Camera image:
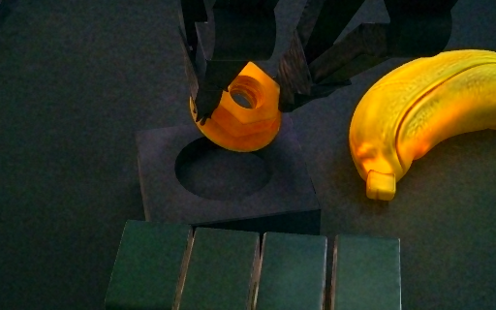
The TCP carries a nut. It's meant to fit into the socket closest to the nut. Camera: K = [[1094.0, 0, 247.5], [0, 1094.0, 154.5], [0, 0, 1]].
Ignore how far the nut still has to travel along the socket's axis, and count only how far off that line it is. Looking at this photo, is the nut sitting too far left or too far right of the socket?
It's sitting too far right.
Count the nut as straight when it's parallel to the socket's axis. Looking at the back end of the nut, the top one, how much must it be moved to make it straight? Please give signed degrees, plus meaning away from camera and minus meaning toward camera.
+19°
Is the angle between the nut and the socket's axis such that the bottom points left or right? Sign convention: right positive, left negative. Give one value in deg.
-20
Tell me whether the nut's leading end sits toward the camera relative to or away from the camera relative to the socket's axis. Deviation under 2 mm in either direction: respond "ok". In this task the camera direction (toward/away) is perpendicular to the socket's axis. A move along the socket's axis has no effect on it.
Away
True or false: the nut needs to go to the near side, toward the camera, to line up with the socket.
True
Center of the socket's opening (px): [224, 165]
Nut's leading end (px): [235, 109]
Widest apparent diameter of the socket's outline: 100 px
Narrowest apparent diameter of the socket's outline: 67 px
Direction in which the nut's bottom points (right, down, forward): [-0.34, 0.46, 0.82]
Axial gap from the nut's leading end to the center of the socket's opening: 15.0 mm
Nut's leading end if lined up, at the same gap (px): [223, 134]
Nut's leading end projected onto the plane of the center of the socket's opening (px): [236, 141]
